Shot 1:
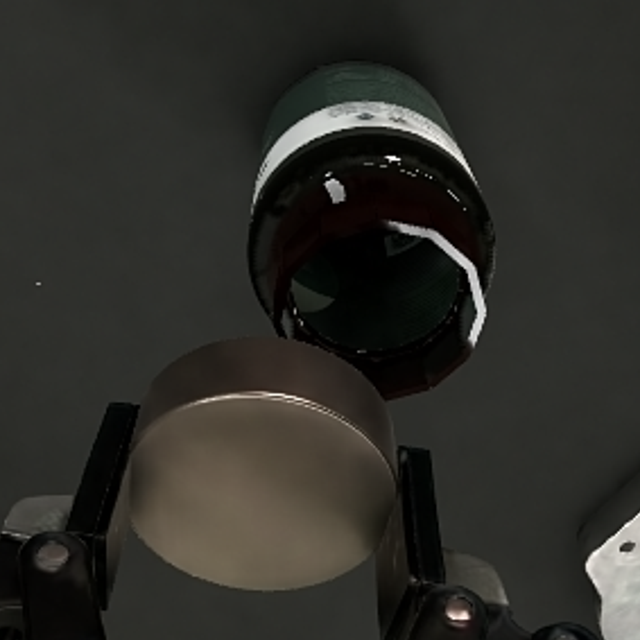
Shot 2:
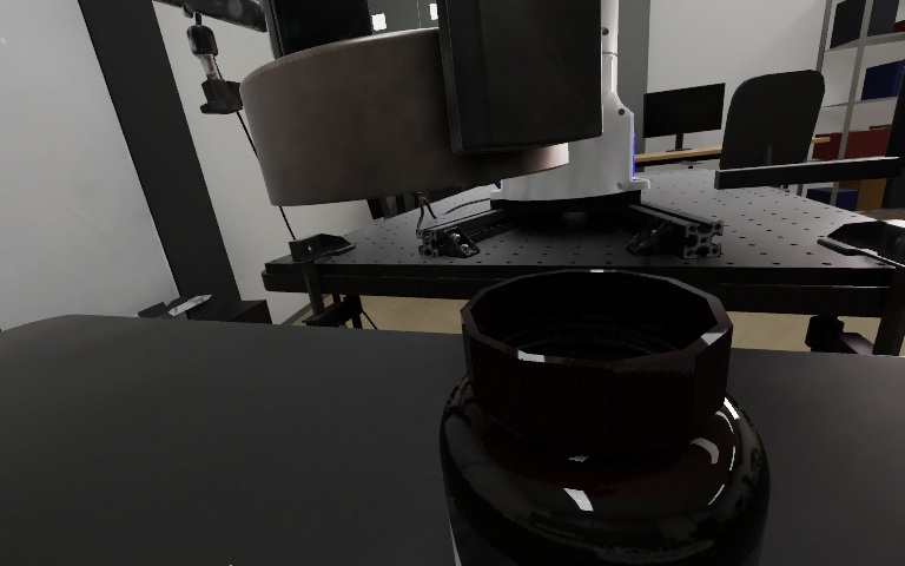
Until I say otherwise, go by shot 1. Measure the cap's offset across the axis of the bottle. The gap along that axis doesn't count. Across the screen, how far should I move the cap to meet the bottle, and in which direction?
25.6 mm to the right
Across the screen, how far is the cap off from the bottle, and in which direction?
25.6 mm to the left
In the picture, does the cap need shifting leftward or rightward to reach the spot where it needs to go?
It needs shifting rightward.
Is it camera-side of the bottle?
No.
